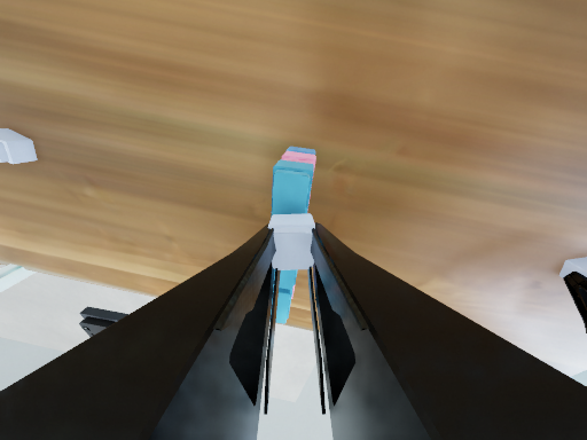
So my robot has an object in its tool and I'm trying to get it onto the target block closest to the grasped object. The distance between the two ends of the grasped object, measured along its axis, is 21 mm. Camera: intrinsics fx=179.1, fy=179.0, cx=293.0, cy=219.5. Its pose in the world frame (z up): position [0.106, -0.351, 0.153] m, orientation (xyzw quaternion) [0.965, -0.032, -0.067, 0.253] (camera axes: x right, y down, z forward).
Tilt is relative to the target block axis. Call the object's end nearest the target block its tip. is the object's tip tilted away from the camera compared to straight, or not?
yes
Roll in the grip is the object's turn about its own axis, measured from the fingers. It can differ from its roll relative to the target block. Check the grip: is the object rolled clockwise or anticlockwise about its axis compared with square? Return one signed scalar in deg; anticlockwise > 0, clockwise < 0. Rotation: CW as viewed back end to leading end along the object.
0.6
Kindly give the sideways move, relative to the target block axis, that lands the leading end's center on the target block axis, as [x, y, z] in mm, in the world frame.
[-1.6, 10.7, 0.0]
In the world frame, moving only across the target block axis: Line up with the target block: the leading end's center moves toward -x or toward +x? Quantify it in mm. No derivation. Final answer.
-x, 2 mm
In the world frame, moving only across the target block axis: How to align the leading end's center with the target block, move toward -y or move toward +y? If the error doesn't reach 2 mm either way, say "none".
+y
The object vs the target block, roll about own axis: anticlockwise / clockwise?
Anticlockwise
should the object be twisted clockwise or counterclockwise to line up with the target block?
clockwise
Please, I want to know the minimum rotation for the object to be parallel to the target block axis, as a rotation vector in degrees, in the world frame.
[10, -8, 0]
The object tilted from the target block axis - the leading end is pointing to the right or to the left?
Left
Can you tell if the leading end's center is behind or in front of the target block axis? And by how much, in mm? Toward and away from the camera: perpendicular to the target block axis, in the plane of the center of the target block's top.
Behind, 10 mm
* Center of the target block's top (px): [288, 209]
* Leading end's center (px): [292, 232]
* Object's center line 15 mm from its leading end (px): [292, 245]
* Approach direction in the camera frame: [0.11, -0.49, 0.86]
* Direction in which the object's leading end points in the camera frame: [-0.01, -0.33, 0.94]
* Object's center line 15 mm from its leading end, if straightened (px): [288, 250]
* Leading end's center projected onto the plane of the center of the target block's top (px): [293, 227]
